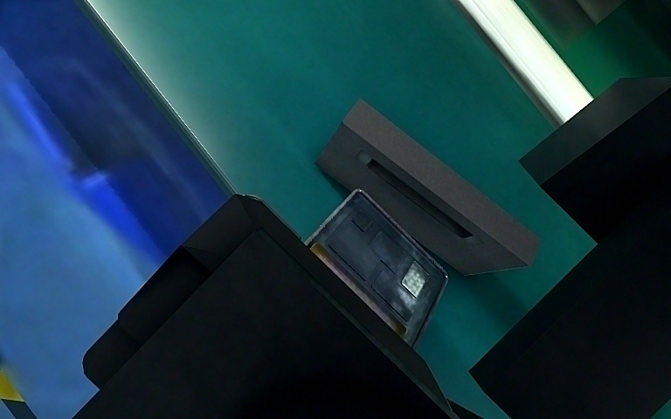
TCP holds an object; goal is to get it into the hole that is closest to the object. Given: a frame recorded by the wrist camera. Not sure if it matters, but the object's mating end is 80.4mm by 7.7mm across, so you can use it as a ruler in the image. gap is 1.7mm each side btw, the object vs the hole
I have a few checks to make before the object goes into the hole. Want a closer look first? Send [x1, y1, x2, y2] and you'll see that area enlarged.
[270, 120, 510, 360]
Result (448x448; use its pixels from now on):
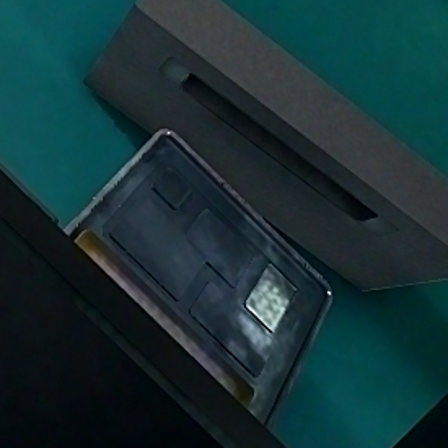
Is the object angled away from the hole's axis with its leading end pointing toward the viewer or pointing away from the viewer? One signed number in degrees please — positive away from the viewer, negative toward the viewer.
19
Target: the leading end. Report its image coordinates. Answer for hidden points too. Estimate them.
(246, 211)
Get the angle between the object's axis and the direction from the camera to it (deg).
46°
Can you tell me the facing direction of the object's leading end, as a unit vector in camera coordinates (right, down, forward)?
[0.53, -0.55, 0.64]
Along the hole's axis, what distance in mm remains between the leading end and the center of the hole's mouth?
26.8 mm
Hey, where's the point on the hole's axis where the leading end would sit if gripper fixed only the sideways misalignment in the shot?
(245, 210)
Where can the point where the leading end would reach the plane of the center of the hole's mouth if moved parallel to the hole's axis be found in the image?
(279, 151)
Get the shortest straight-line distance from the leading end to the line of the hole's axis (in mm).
0.4 mm
